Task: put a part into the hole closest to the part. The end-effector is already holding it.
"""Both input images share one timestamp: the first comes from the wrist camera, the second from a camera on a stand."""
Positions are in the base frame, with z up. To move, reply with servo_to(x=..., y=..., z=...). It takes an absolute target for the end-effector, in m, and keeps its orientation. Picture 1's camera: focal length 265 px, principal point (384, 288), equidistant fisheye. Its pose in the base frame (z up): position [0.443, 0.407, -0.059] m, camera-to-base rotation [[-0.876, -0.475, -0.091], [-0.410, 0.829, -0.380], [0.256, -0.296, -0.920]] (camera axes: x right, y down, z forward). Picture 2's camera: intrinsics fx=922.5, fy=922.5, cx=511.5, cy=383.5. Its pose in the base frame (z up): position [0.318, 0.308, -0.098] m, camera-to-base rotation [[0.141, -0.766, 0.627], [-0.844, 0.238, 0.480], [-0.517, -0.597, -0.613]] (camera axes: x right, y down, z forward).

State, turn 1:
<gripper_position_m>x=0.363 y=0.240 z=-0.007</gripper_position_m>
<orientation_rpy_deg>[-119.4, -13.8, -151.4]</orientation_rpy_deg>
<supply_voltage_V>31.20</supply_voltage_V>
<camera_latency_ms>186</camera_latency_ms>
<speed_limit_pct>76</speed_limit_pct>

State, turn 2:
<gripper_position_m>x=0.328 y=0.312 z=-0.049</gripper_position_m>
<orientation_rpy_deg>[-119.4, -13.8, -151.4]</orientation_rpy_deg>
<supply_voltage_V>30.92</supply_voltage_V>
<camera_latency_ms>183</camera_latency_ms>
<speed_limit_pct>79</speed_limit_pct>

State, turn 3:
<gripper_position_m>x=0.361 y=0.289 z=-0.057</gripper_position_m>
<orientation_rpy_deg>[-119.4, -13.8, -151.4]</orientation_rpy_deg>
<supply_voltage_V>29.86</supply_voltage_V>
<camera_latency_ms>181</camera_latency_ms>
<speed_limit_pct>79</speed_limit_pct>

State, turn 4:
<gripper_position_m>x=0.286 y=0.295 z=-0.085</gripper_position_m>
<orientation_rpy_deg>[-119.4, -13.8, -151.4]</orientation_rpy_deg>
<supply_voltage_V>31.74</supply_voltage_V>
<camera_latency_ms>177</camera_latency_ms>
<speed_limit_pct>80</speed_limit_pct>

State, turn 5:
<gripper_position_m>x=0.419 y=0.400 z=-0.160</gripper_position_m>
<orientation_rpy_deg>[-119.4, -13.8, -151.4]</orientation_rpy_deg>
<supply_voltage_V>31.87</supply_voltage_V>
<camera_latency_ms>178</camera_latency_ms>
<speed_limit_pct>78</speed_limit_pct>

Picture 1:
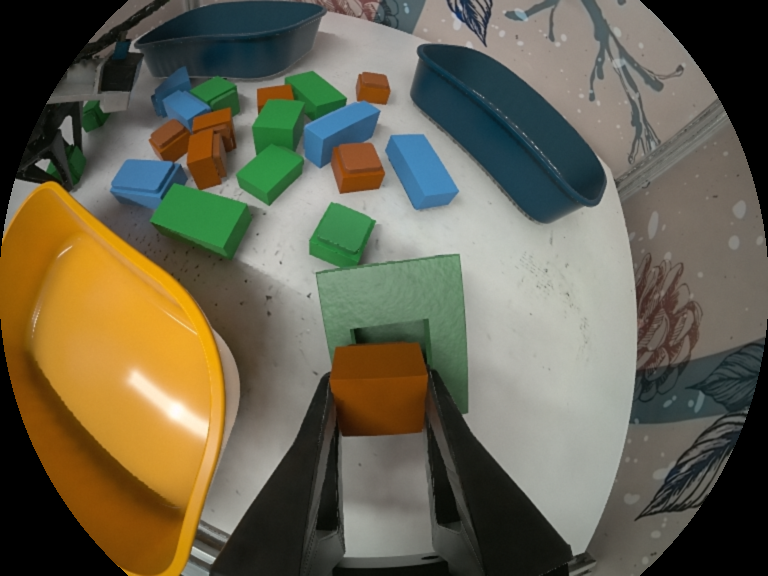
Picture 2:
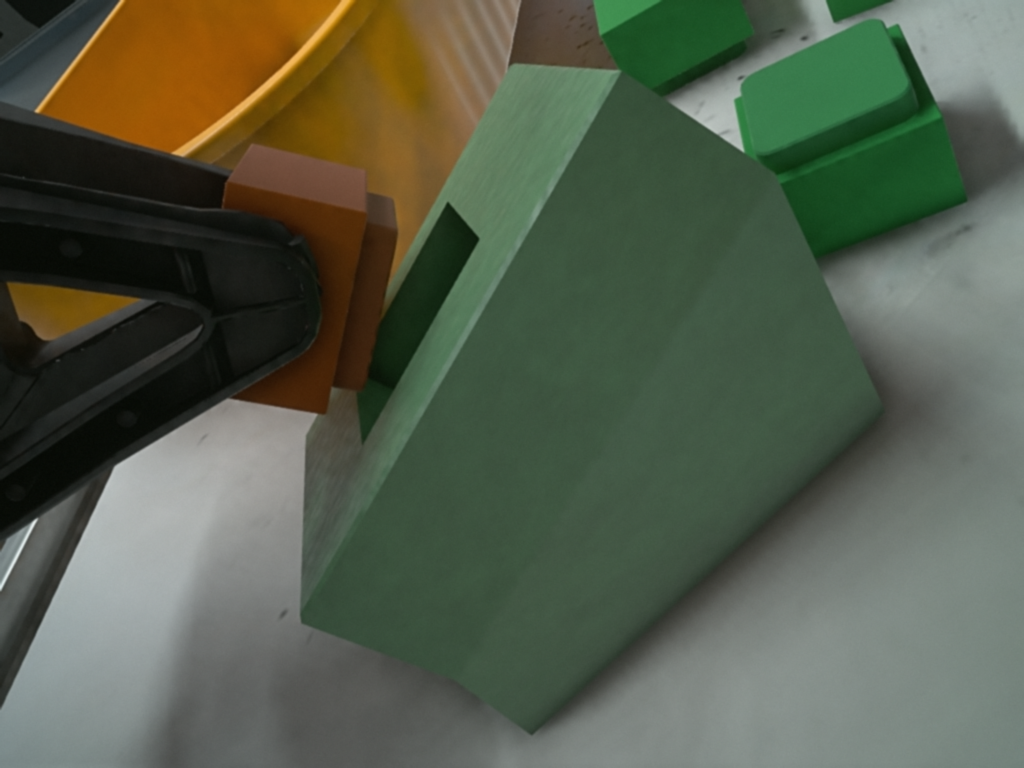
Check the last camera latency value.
178 ms
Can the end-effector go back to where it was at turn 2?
servo_to(x=0.328, y=0.312, z=-0.049)
